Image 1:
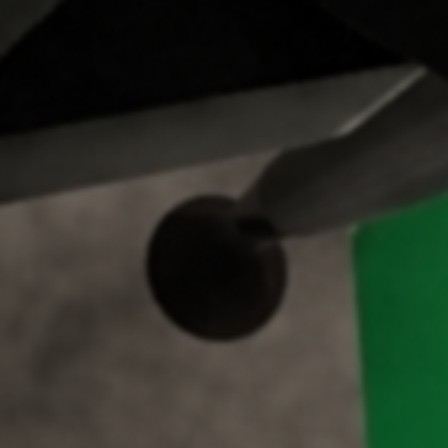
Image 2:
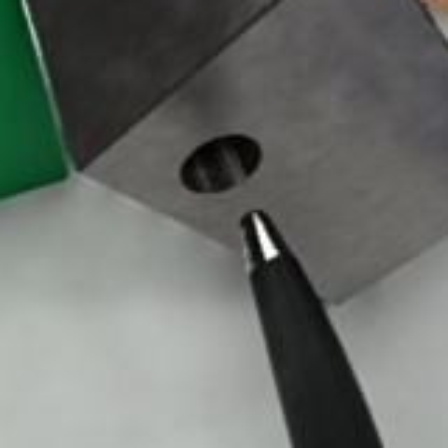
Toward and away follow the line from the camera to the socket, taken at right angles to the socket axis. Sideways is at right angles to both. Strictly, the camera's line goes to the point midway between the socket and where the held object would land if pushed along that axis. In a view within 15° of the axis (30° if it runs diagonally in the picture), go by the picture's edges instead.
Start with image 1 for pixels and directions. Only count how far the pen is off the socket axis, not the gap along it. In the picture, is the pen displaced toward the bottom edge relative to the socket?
No
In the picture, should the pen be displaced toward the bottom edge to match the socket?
Yes
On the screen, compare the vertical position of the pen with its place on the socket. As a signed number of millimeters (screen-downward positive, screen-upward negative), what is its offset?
-1.7 mm
